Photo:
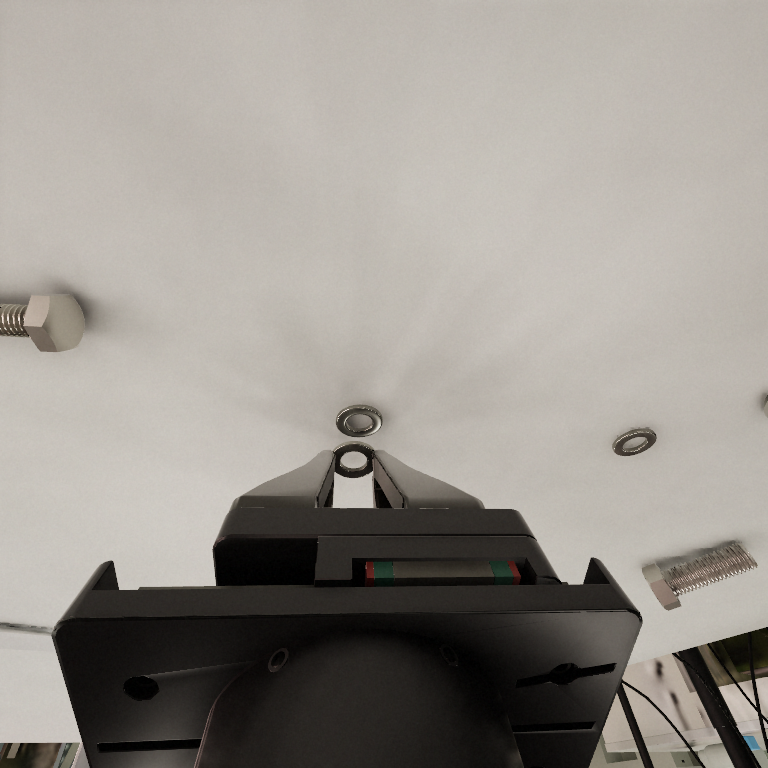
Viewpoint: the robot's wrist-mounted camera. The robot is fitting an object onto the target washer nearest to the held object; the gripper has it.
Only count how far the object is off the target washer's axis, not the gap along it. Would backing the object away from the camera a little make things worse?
Yes

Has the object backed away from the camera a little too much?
Yes

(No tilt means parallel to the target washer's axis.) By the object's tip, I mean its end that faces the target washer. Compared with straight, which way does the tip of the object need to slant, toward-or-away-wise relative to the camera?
Toward the camera

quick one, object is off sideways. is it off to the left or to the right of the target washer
to the left
